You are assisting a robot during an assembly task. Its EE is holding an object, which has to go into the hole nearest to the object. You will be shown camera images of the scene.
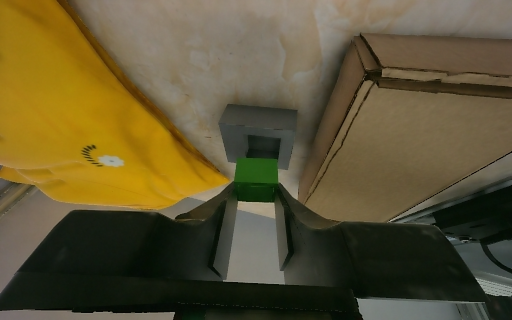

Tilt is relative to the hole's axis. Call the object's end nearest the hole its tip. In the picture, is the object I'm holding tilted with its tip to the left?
Yes

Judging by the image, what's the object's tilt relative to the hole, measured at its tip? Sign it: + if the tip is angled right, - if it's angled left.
-8.5°

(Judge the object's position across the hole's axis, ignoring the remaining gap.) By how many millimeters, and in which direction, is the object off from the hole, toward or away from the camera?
2.6 mm toward the camera

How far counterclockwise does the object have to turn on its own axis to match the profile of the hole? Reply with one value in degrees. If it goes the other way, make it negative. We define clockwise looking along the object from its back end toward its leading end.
2.1

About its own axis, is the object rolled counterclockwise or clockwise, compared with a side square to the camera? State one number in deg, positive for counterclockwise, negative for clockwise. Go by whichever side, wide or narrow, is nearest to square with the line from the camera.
0.3

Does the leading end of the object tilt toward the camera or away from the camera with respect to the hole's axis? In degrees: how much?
1.2° away

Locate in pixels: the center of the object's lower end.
(256, 169)

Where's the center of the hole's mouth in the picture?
(261, 149)

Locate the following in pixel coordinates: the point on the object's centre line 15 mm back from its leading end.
(256, 185)

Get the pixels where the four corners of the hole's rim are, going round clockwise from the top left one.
(243, 134), (280, 138), (277, 162), (245, 158)

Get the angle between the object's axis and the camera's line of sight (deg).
54.7

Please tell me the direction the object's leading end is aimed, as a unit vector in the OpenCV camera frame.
[0.04, -0.78, 0.62]

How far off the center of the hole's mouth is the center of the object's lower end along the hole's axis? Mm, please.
26.6 mm

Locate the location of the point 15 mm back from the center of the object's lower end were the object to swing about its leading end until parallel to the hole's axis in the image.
(253, 184)

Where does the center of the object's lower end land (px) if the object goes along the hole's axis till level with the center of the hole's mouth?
(261, 147)

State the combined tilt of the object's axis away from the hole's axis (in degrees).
8.6
